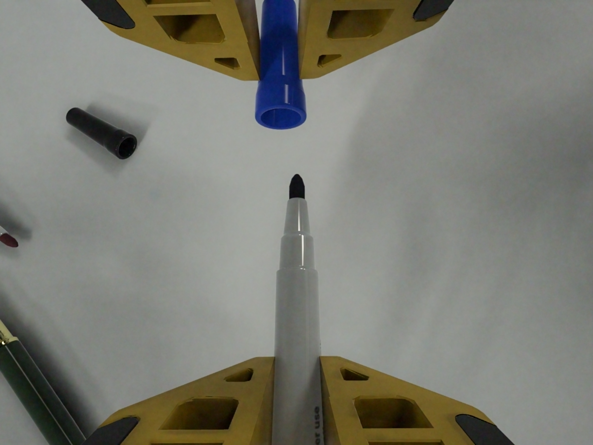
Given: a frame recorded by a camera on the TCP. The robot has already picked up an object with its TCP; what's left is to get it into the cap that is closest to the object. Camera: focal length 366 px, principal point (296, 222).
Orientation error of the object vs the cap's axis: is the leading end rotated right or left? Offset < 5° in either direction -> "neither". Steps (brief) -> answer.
Leading end at (296, 174)
50 mm back along its center line: (297, 355)
If it were straight, that would be at (301, 353)
The difference has a component of 4.3 px left
At about 3.9 px/mm, that's 4.3 / 3.9 = 1.1 mm
Its rear end leans asin(1.1 / 50) = 1° that way, so its leading end points right
Answer: neither
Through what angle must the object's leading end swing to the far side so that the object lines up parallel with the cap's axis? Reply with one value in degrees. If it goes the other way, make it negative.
-9
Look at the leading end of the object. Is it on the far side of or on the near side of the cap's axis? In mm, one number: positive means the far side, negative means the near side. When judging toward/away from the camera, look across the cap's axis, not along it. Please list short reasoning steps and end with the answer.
Leading end at (296, 174), cap at (280, 118)
Gap along the axis ≈ 11.6 mm
Pushed straight in, it lands at (296, 137)
Its miss has a component of 19.0 px to the far side
Scale that way ≈ 1.58 px/mm
Offset = 19.0 / 1.58 = 12.0 mm
Answer: 12.0
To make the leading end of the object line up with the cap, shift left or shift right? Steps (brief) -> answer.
Leading end at (296, 174), cap at (280, 118)
Gap along the axis ≈ 11.6 mm
Pushed straight in, it lands at (296, 137)
Its miss has a component of 14.7 px right
Scale that way ≈ 3.53 px/mm
Offset = 14.7 / 3.53 = 4.2 mm
Answer: Left
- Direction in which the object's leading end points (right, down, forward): [0.00, -0.94, 0.35]
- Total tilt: 9°
